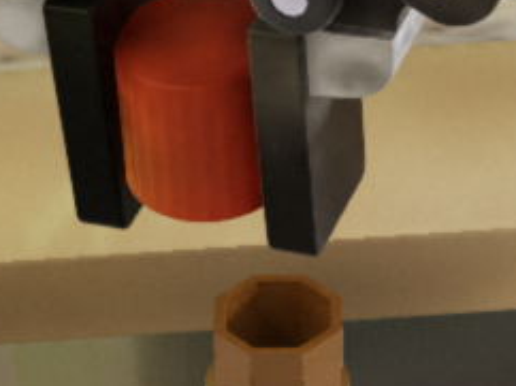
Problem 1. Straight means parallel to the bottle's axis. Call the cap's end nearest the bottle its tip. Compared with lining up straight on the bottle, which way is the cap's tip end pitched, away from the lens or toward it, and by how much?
Away from the lens, 4°
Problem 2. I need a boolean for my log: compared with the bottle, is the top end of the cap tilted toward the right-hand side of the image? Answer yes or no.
no
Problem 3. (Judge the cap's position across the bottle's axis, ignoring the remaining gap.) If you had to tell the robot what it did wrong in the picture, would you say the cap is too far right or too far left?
I'd say it's too far left.
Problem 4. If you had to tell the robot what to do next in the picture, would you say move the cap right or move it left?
I'd say move it right.
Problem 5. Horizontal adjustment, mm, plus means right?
8.4 mm
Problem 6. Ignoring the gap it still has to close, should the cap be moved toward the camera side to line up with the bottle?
Yes
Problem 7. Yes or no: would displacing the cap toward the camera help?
Yes
